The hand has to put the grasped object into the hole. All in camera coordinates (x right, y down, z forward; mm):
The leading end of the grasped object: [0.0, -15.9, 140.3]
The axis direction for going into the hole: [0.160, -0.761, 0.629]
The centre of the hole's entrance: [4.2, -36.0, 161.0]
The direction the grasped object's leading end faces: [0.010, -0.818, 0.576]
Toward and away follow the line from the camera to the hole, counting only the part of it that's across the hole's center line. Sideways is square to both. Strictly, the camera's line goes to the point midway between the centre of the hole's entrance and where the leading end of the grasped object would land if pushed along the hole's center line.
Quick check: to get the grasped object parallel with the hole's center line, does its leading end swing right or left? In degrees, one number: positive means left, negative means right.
-9

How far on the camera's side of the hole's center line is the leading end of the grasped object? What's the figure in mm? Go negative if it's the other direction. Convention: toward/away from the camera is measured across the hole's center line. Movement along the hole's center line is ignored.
3.2

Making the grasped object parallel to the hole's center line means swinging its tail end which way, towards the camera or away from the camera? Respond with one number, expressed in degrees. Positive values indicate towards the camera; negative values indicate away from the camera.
3
